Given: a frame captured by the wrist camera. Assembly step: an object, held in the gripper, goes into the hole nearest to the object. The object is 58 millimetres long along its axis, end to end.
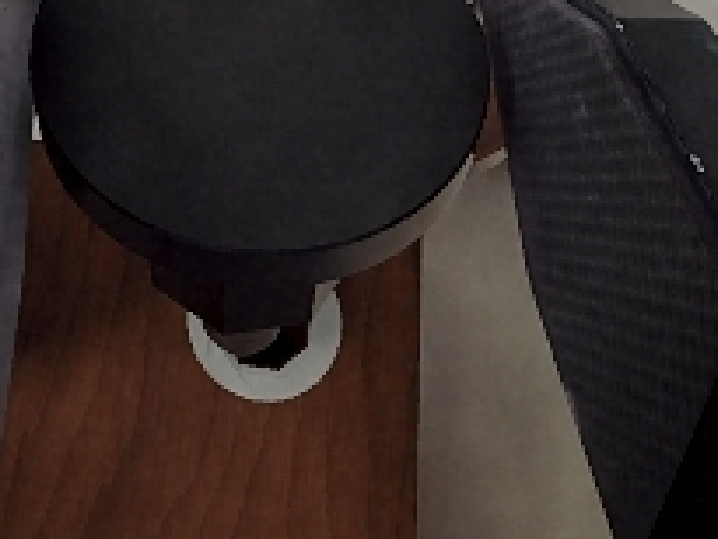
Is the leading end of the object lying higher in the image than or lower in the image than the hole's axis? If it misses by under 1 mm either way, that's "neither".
lower
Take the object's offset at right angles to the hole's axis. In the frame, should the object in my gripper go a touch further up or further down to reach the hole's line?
up
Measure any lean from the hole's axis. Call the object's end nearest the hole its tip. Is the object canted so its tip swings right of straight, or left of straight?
Left
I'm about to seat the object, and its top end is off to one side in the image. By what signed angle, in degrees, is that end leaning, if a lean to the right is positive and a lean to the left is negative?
2.1°
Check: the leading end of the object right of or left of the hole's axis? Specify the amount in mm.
3 mm left
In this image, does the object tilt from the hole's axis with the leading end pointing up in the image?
no
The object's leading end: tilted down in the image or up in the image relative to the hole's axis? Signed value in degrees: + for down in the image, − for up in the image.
12.8
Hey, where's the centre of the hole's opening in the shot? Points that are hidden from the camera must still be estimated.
[263, 317]
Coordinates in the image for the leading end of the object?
[240, 327]
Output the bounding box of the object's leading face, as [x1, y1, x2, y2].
[207, 295, 273, 360]
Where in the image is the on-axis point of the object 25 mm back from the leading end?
[245, 227]
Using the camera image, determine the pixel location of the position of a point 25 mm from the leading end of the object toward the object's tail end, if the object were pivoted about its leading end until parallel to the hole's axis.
[240, 279]
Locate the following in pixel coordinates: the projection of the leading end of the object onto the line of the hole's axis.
[264, 306]
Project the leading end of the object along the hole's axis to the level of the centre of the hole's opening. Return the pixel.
[240, 338]
